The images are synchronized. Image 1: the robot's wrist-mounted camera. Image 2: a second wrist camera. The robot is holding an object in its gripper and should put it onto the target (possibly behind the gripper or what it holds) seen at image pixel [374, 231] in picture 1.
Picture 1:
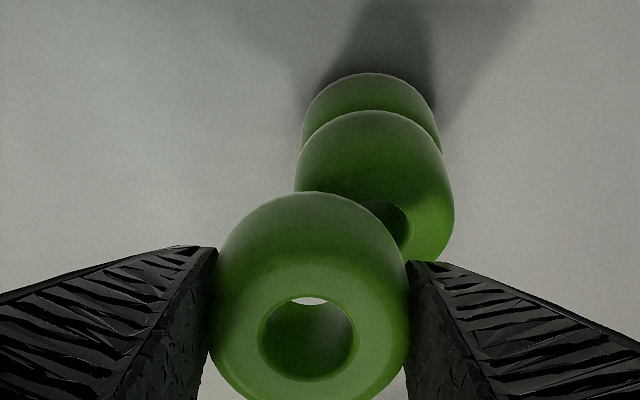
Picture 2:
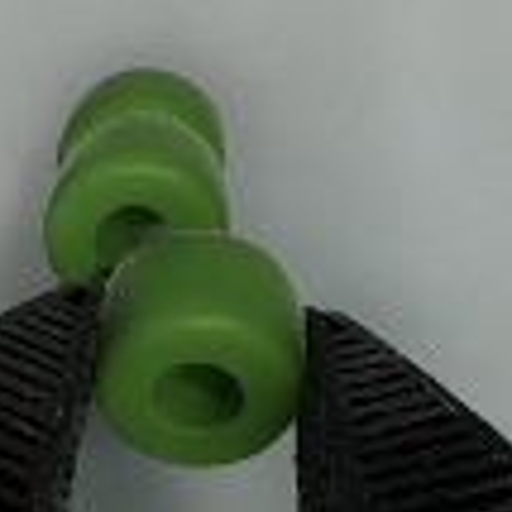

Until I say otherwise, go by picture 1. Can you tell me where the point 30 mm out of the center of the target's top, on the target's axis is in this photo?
(389, 366)

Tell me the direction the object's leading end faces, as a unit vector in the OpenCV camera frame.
[0.00, -0.38, 0.93]

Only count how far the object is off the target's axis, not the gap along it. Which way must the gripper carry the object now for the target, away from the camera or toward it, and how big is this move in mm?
Away from the camera, 3 mm.

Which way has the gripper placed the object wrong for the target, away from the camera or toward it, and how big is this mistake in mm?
Toward the camera, 3 mm.

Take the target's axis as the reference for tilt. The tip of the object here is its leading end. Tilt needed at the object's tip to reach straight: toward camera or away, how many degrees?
Toward, 13°

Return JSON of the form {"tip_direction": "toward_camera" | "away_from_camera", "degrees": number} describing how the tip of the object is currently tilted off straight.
{"tip_direction": "away_from_camera", "degrees": 13}

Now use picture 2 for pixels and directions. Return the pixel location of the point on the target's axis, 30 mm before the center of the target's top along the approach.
(114, 346)

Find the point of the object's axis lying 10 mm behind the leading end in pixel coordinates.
(200, 350)

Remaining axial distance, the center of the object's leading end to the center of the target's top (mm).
12 mm

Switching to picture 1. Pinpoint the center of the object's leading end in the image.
(310, 269)

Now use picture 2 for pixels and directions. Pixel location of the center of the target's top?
(134, 244)

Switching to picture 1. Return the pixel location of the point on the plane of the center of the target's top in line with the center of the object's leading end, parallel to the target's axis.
(310, 221)

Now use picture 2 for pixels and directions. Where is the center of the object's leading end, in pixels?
(202, 301)

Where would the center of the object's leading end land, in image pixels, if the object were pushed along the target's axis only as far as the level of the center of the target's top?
(205, 261)

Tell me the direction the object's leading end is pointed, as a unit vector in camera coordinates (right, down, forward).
[0.01, -0.52, 0.85]

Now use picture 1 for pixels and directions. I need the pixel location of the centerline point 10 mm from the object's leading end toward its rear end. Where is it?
(309, 303)

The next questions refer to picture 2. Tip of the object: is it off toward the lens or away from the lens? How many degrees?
Toward the lens, 13°

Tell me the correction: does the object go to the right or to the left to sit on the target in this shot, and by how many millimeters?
To the left, 11 millimeters

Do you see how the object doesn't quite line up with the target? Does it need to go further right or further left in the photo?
It needs to go further left.
